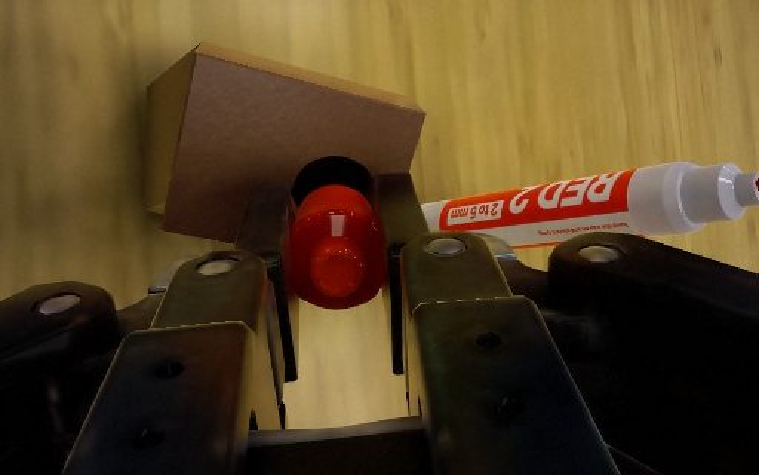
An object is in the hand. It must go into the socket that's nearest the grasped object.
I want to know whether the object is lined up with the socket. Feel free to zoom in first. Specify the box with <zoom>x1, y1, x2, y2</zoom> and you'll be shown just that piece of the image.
<zoom>220, 130, 440, 350</zoom>
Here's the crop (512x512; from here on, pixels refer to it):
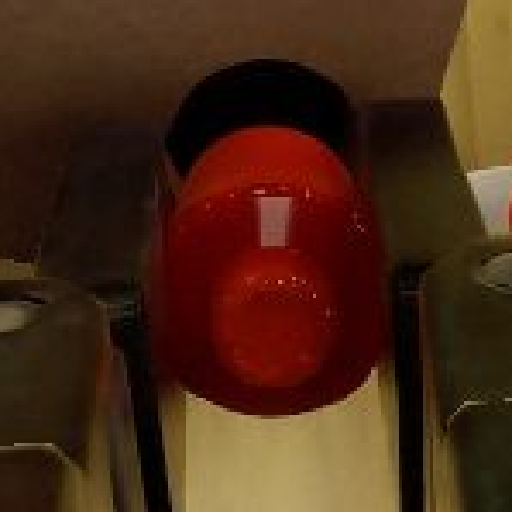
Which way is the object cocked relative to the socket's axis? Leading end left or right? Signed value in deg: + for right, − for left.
4
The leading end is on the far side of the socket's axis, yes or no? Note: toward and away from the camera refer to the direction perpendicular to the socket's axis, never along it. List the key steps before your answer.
Leading end at (269, 211), socket at (267, 157)
Gap along the axis ≈ 3.5 mm
Pushed straight in, it lands at (265, 197)
Its miss has a component of 37.7 px to the far side
Scale that way ≈ 10.7 px/mm
Offset = 37.7 / 10.7 = 3.5 mm
Final answer: yes
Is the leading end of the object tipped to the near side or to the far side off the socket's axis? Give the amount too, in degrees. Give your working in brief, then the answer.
Leading end at (269, 211)
20 mm back along its center line: (272, 289)
If it were straight, that would be at (295, 302)
The difference has a component of 18.6 px to the near side
At about 12.22 px/mm, that's 18.6 / 12.22 = 1.5 mm
Its tail end leans asin(1.5 / 20) = 4° that way, so its leading end points to the far side
Final answer: far side, 4°
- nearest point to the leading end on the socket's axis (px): (271, 170)
